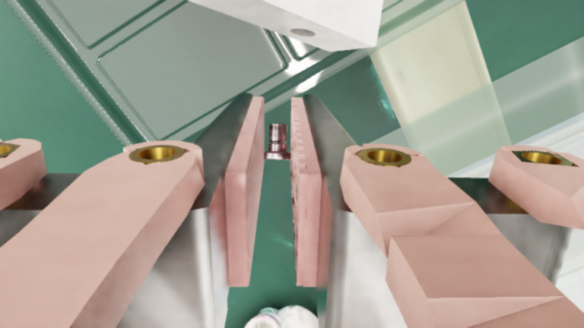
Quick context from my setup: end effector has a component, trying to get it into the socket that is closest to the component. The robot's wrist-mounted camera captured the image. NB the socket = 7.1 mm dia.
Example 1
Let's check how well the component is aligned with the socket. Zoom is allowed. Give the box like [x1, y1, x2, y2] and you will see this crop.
[190, 0, 400, 210]
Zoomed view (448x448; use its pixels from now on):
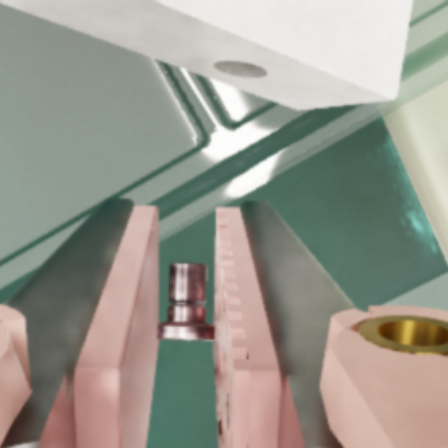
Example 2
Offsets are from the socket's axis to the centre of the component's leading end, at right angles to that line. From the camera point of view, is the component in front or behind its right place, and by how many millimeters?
Behind, 3.4 mm
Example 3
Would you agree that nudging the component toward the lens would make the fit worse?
No
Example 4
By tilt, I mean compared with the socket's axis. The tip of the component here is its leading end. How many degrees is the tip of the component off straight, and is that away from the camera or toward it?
4°, away from the camera
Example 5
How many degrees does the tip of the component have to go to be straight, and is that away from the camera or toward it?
4°, toward the camera
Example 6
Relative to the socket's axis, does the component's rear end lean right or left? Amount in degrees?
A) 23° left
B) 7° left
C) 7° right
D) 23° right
C
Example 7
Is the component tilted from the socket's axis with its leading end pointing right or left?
Left
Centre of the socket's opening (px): (240, 69)
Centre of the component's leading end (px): (188, 264)
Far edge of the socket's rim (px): (239, 76)
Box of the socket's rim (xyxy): [213, 60, 267, 77]
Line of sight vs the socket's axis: 75°
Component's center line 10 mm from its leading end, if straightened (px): (177, 337)
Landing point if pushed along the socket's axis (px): (217, 72)
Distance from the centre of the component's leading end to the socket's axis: 4.5 mm
